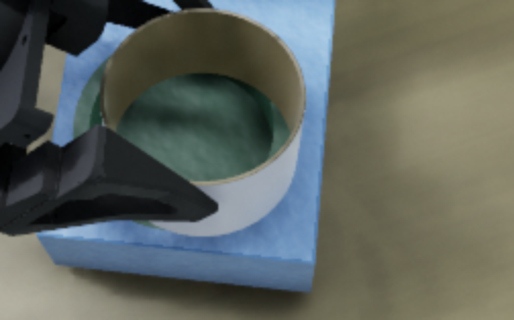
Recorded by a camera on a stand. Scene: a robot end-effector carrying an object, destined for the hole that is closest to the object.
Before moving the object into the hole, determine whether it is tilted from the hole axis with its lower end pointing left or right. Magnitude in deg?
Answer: left, 4°

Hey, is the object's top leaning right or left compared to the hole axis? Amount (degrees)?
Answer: right, 4°

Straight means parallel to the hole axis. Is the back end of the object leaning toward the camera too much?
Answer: No

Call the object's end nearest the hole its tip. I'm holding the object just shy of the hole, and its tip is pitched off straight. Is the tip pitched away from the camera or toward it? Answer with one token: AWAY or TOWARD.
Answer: TOWARD

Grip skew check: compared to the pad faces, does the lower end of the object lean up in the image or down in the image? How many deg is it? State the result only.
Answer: up, 1°

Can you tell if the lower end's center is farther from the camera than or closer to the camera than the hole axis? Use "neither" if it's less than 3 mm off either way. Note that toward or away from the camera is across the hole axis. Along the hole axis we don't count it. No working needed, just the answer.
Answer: closer

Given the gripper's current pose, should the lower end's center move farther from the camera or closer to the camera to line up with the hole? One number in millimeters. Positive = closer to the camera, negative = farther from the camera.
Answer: -14.9
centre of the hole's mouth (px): [180, 126]
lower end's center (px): [201, 149]
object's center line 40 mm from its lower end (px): [201, 103]
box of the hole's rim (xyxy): [89, 43, 273, 214]
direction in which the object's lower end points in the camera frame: [0.09, 0.48, 0.87]
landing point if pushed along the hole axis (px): [202, 154]
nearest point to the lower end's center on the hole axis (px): [179, 121]
